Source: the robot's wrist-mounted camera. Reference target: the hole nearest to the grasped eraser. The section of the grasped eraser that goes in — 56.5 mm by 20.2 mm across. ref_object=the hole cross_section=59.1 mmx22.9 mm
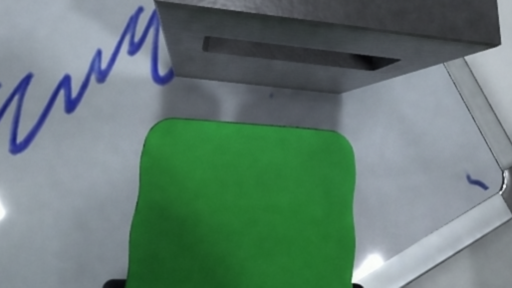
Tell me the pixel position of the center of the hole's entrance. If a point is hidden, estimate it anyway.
(297, 55)
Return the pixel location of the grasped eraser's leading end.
(250, 122)
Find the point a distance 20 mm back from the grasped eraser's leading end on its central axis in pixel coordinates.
(245, 199)
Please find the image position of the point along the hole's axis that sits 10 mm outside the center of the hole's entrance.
(295, 87)
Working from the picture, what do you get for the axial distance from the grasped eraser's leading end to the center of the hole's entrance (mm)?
22
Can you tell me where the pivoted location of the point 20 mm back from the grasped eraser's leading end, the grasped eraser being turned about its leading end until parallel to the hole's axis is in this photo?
(243, 199)
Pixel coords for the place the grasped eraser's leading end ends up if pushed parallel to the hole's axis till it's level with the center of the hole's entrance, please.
(257, 48)
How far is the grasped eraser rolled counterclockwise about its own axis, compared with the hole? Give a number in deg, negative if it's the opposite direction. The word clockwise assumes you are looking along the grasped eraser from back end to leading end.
0
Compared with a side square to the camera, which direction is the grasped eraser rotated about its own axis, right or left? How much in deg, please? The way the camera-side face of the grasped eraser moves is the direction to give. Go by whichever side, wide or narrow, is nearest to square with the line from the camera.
7° right
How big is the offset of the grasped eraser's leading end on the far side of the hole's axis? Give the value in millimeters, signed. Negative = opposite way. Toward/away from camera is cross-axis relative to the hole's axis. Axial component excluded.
-5
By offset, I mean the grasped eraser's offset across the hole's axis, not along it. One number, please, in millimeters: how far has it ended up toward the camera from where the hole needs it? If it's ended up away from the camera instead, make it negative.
+5 mm
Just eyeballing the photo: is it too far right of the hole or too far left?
It's too far left.
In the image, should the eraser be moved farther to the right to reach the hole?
Yes
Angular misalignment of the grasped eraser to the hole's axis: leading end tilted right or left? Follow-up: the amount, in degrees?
1° left
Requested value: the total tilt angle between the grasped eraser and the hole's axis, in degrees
1
